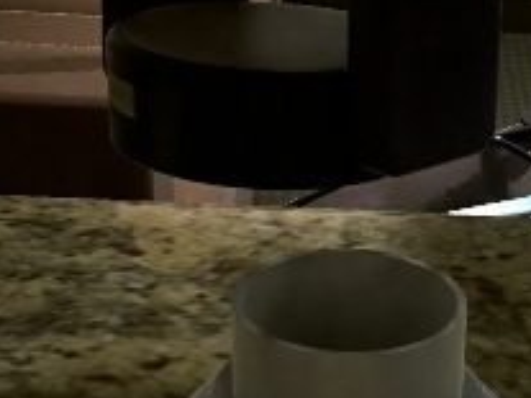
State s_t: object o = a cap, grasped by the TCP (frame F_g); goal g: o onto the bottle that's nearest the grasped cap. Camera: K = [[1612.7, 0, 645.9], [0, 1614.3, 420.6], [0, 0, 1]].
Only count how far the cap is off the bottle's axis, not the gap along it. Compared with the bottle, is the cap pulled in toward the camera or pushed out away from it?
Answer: Pushed out
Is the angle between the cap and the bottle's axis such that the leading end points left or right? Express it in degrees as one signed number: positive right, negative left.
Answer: -1
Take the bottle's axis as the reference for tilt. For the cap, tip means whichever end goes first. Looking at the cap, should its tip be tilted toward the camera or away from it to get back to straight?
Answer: away
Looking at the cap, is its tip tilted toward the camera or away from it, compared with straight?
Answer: toward
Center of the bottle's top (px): (350, 298)
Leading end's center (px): (269, 142)
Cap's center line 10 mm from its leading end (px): (269, 67)
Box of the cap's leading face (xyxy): [110, 100, 422, 192]
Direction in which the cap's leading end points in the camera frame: [-0.10, 0.89, 0.44]
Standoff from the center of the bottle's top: 19.3 mm
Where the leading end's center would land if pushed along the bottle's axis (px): (271, 273)
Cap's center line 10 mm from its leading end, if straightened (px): (268, 69)
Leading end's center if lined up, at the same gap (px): (351, 166)
